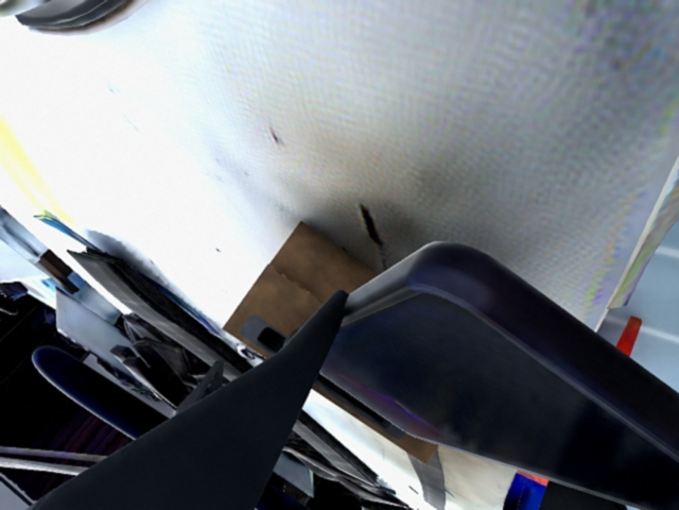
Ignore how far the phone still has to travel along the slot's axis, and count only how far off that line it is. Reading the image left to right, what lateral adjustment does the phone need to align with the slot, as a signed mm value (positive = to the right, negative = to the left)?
-10.9 mm
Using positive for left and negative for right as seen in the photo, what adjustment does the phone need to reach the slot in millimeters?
+10.9 mm
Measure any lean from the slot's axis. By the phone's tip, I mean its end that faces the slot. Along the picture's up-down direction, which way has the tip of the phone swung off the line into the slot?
Downward
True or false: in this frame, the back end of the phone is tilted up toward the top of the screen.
True
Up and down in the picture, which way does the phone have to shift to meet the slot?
Up
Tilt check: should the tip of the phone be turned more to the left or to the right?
right
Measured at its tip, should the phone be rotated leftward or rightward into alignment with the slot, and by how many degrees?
Rightward, 5.6°
